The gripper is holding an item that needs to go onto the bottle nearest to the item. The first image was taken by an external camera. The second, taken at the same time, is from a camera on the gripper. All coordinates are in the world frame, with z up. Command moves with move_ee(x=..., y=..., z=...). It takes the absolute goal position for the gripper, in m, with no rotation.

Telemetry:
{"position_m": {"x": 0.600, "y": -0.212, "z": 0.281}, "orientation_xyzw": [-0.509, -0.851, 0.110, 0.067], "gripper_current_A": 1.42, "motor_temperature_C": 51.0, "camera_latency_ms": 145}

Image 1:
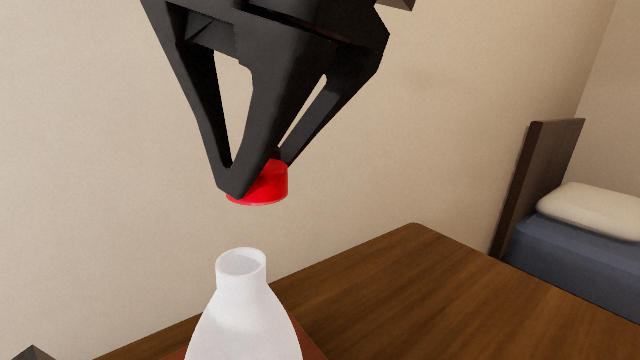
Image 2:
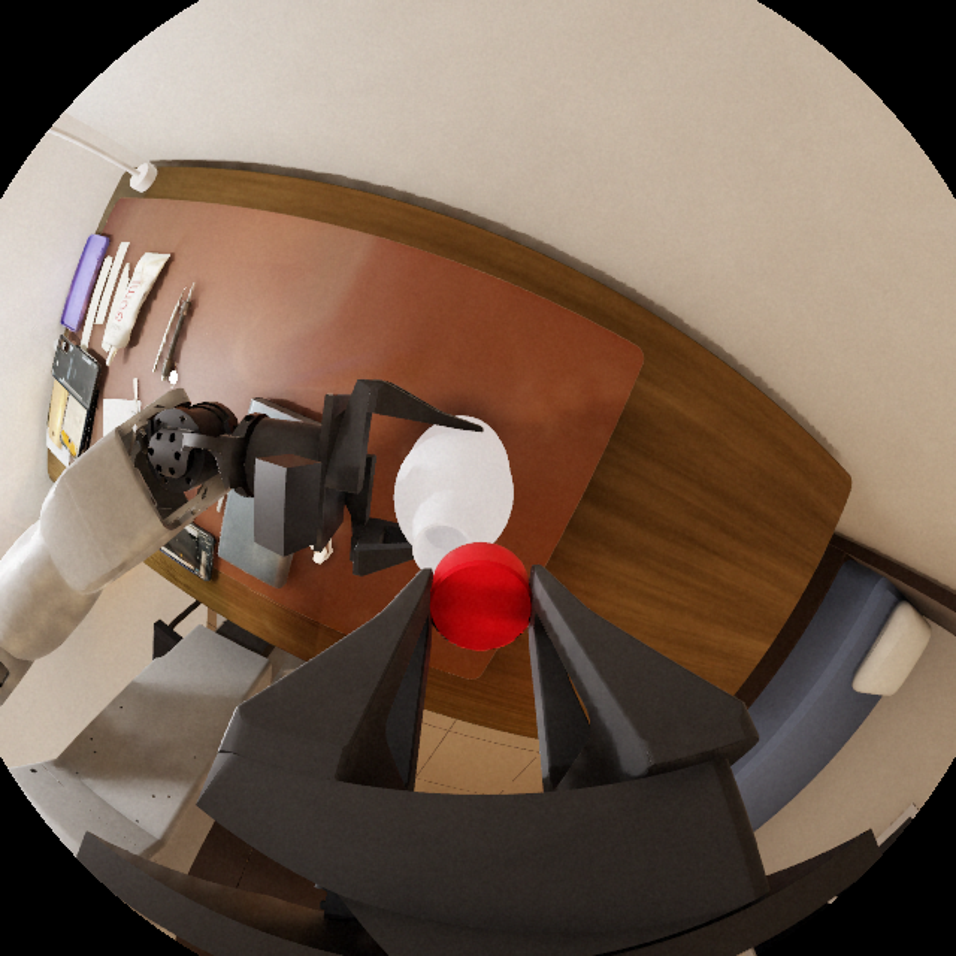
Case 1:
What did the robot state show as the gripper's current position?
{"x": 0.600, "y": -0.212, "z": 0.281}
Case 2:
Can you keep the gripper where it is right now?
move_ee(x=0.600, y=-0.212, z=0.281)
